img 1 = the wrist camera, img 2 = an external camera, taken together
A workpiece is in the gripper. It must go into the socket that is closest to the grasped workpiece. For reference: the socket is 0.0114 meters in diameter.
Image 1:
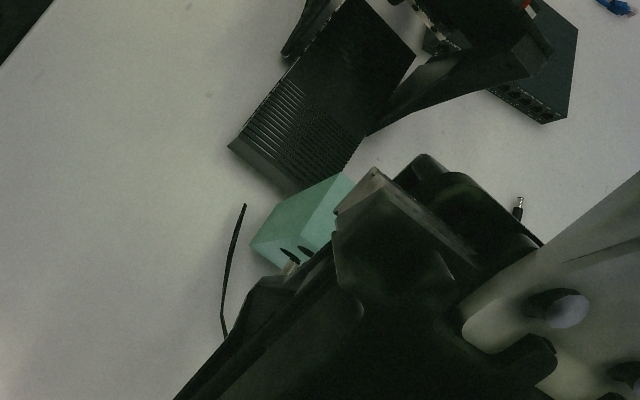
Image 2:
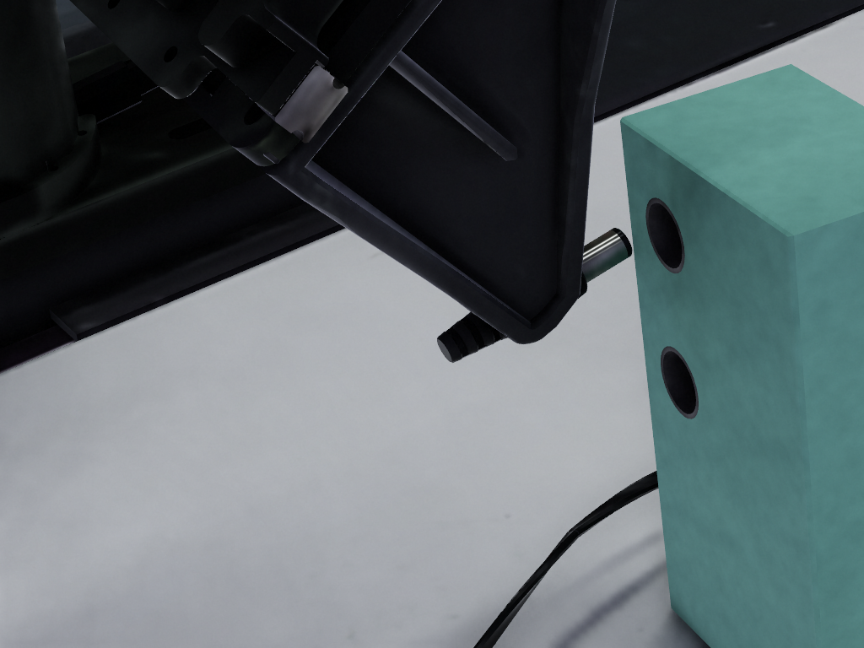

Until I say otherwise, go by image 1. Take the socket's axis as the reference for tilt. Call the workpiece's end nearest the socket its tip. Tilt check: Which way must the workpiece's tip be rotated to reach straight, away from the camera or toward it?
The tip must be rotated 13° away from the camera.

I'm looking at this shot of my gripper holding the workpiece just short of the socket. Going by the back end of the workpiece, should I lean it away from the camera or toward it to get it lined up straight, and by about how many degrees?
Toward the camera, 13°

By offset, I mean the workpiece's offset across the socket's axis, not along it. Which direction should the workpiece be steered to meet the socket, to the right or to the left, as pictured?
It should be steered to the right.
